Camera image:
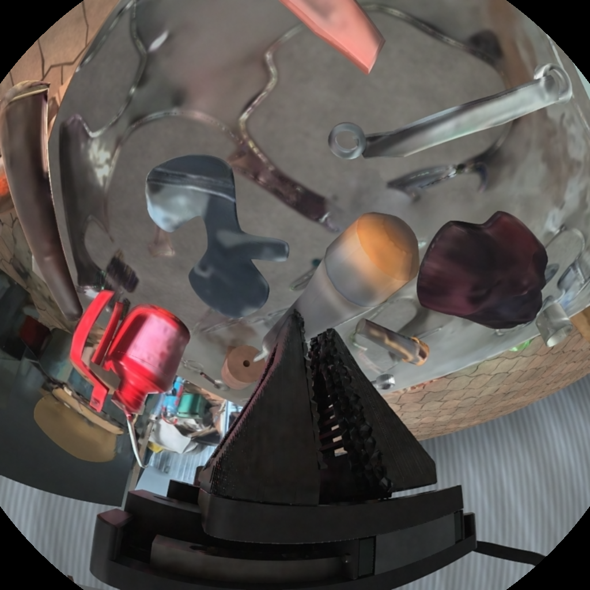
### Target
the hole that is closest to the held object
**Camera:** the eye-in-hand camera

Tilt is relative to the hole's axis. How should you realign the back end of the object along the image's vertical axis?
Tilt it up
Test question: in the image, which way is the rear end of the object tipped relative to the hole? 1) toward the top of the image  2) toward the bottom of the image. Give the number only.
2
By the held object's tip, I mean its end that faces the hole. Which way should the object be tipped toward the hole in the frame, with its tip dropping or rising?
dropping
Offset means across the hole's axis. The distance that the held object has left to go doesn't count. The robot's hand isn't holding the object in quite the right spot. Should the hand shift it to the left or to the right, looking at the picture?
It should shift it to the left.
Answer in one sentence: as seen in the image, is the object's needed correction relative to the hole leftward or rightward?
Its needed correction is leftward.
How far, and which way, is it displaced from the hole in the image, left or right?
3.8 mm right
